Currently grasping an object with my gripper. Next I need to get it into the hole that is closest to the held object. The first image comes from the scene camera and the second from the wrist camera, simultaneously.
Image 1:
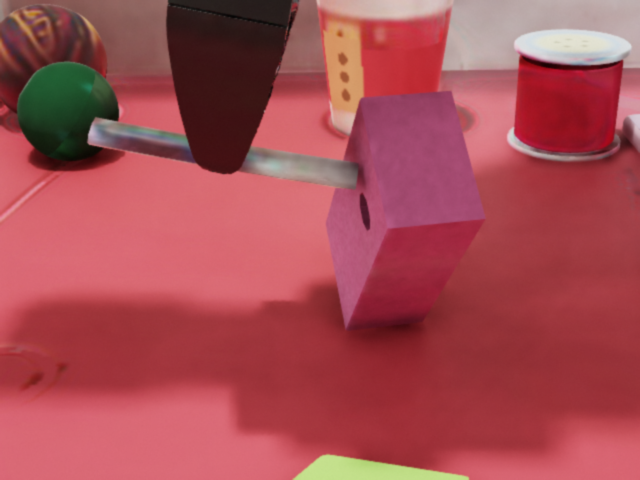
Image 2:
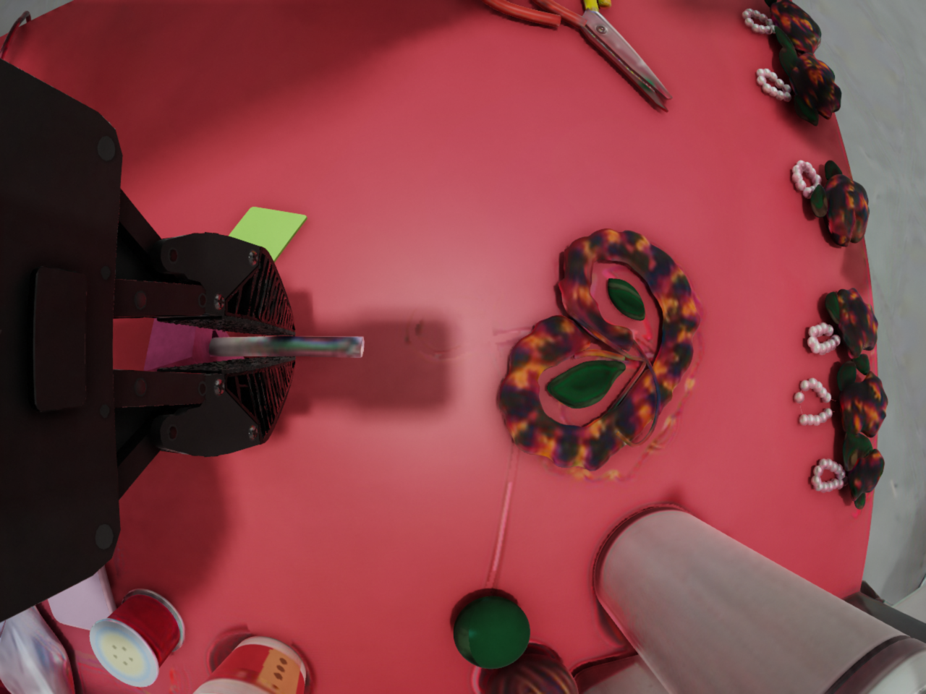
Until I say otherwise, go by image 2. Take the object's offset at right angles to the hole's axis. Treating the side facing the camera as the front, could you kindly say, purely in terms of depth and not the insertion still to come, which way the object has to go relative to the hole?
Toward the back

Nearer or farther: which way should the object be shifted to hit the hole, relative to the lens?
Farther

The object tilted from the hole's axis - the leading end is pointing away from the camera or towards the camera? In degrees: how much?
12 deg away
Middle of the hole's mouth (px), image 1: (364, 211)
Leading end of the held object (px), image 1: (357, 176)
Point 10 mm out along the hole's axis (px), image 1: (329, 215)
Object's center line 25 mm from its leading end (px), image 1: (266, 160)
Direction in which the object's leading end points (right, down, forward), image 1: [0.99, 0.17, 0.02]
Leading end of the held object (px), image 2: (212, 346)
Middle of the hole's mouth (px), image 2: (216, 342)
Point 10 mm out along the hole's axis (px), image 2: (234, 336)
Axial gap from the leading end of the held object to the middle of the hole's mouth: 1.5 mm
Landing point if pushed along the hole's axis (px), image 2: (209, 347)
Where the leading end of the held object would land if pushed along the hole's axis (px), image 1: (362, 176)

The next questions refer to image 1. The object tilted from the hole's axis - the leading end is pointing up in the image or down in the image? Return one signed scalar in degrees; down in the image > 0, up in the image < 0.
15
